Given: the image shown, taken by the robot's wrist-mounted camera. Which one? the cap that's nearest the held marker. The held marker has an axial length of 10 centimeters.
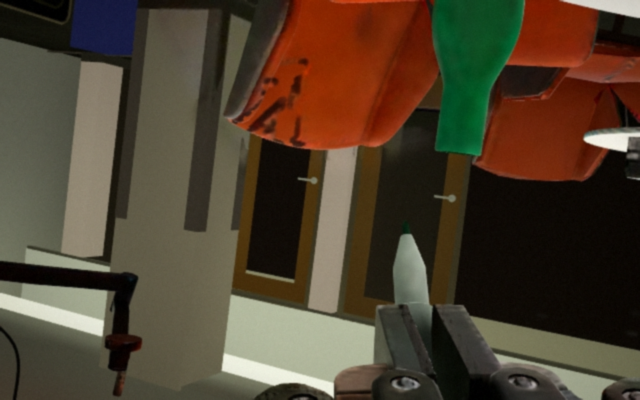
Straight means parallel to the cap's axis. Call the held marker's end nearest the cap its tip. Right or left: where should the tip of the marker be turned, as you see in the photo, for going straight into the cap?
right
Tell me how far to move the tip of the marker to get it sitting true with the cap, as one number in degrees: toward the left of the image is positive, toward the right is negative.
-12°
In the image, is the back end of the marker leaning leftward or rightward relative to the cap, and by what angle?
Rightward, 12°
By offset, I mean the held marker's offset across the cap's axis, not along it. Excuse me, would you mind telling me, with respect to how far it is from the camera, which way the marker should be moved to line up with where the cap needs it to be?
Nearer the camera
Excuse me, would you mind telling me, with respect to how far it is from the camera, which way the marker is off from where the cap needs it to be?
Too far from the camera
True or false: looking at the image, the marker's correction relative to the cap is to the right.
True
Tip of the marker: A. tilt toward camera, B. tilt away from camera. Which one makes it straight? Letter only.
A
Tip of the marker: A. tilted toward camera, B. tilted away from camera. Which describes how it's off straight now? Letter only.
B
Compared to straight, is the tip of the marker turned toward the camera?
No
